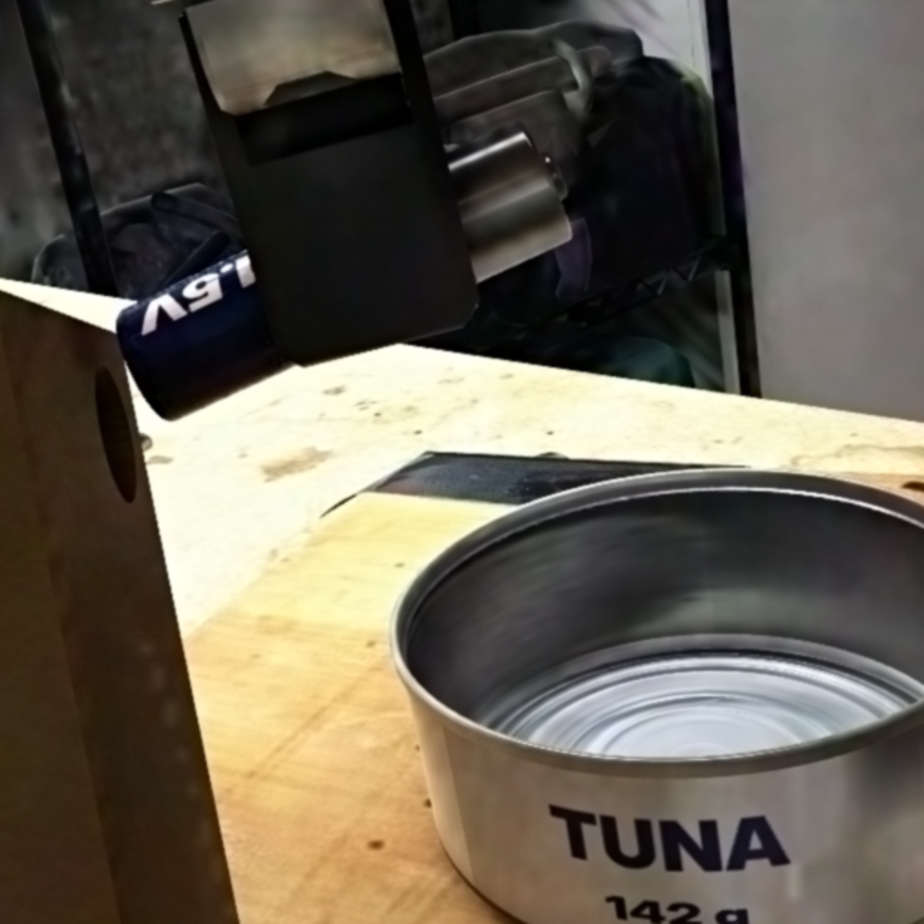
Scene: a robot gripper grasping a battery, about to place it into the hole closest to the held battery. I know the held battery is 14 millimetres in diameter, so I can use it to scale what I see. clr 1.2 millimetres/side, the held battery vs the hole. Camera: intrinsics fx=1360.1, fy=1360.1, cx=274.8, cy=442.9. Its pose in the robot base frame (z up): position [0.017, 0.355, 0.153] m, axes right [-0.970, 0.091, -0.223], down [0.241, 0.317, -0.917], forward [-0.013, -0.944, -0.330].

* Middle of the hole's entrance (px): (116, 434)
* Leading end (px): (144, 368)
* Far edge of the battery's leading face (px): (159, 364)
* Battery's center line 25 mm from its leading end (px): (343, 274)
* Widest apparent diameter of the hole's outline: 142 px
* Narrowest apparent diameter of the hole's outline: 29 px
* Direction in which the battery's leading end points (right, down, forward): [-0.89, 0.40, 0.20]

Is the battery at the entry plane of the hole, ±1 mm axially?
No
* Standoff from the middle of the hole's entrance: 5.3 mm
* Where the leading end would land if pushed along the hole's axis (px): (98, 377)
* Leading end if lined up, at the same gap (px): (160, 424)

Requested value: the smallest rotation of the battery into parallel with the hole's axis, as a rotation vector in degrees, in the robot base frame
[-2, -13, 2]

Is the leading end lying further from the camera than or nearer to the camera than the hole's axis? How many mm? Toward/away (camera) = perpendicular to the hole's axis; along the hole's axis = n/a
2.8 mm nearer

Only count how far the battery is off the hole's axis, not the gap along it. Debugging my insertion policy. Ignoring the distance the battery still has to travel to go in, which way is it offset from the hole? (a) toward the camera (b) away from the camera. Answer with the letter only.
a

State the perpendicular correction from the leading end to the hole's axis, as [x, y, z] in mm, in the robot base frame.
[-0.1, -0.8, -7.3]

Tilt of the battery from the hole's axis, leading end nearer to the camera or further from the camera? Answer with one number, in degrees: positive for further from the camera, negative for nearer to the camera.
6

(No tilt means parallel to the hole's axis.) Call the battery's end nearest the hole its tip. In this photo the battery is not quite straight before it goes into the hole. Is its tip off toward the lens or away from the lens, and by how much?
Away from the lens, 6°

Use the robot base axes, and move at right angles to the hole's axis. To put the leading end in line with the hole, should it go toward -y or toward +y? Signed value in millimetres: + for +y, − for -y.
-0.8

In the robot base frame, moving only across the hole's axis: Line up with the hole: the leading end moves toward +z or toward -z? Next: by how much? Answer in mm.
7.3 mm -z
